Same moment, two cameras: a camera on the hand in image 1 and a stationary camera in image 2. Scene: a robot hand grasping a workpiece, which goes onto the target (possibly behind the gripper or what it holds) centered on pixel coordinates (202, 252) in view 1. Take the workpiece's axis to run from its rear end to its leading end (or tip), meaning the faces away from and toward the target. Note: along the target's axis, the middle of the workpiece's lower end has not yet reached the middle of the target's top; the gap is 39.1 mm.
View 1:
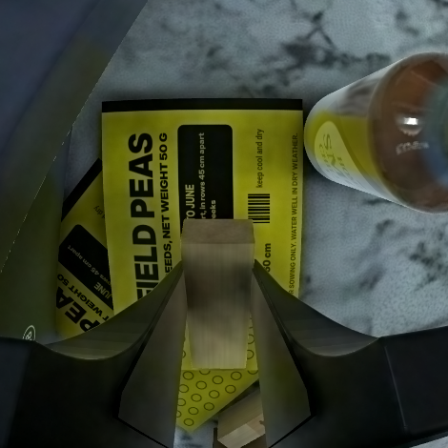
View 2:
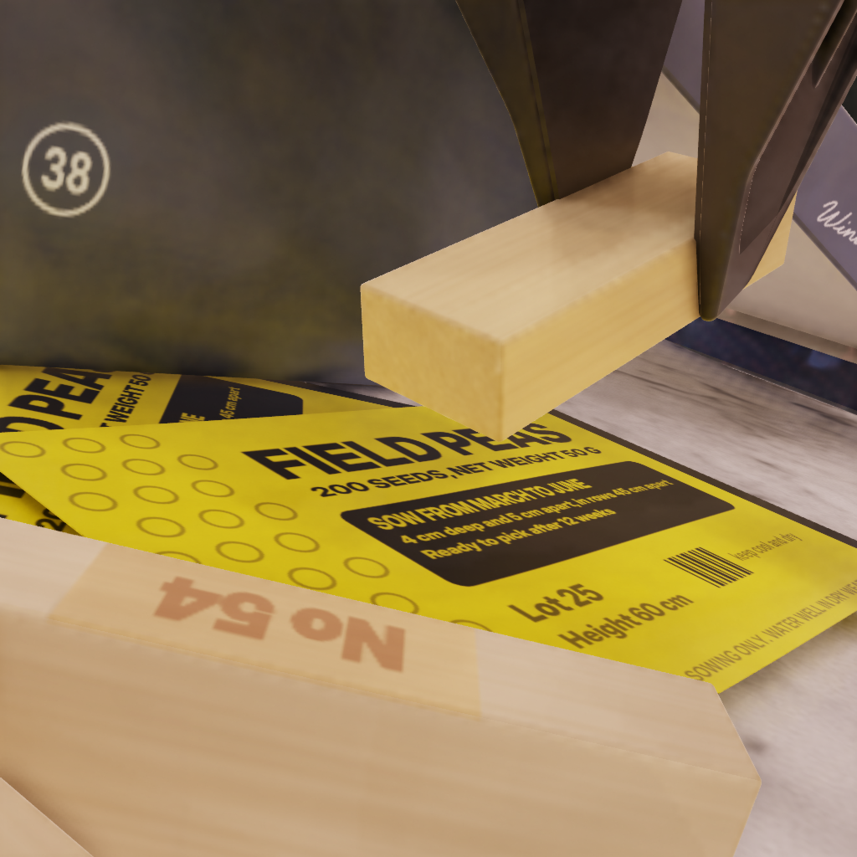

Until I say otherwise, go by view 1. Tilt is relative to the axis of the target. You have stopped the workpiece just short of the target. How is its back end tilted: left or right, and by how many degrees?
Right, 3°

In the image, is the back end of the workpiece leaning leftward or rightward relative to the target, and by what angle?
Rightward, 3°

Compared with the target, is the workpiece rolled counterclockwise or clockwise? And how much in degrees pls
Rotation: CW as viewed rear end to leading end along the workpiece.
1 degree clockwise

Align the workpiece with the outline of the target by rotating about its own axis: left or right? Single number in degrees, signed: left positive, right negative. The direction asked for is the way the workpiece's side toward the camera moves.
1

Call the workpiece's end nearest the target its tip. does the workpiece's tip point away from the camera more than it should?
no

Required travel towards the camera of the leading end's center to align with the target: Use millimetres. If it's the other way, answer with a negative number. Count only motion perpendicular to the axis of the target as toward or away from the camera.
4.6

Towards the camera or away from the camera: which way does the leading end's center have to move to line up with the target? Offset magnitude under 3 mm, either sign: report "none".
towards

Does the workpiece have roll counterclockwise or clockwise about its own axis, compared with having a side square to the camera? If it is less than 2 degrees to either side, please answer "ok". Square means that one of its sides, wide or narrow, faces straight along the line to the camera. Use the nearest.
ok
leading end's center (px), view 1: (218, 291)
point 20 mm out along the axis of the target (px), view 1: (199, 264)
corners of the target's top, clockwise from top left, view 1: (100, 112), (302, 107), (293, 369), (120, 367)
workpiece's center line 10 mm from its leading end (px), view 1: (218, 309)
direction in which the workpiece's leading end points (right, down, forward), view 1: [0.02, -0.50, 0.87]
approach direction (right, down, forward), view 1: [0.03, -0.13, 0.99]
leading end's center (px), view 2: (594, 316)
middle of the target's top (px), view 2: (504, 516)
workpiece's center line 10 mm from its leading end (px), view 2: (598, 256)
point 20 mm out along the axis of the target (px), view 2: (535, 409)
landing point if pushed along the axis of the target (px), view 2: (526, 543)
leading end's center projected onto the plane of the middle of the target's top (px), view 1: (220, 263)

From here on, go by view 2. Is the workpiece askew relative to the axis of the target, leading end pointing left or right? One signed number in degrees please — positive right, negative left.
11

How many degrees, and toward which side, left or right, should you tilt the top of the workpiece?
11 degrees, right
